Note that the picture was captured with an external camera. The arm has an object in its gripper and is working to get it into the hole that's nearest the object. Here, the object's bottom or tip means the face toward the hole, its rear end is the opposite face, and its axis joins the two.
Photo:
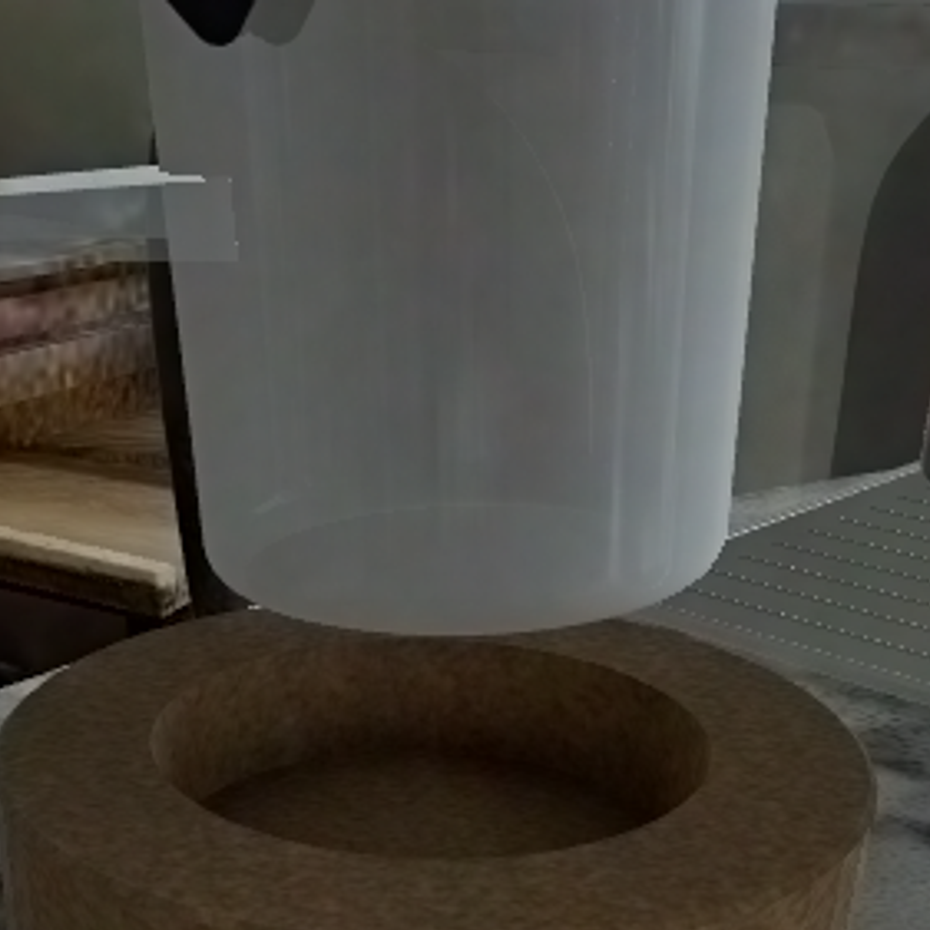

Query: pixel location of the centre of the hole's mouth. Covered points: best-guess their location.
(431, 734)
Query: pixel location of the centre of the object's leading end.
(463, 563)
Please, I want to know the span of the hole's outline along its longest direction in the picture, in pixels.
560
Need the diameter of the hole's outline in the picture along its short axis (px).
219
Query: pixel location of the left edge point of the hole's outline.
(153, 723)
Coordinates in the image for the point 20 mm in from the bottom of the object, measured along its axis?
(462, 314)
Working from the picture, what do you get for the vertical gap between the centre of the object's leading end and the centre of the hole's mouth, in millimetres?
14.7
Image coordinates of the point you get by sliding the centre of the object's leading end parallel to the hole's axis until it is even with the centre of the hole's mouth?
(455, 723)
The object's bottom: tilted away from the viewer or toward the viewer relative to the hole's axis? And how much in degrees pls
0.7° toward
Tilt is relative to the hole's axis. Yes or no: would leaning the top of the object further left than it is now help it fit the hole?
no
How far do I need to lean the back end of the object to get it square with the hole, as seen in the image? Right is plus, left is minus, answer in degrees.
3.1°
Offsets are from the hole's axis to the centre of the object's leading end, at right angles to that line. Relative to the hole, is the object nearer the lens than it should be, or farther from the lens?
Farther
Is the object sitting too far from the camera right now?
Yes
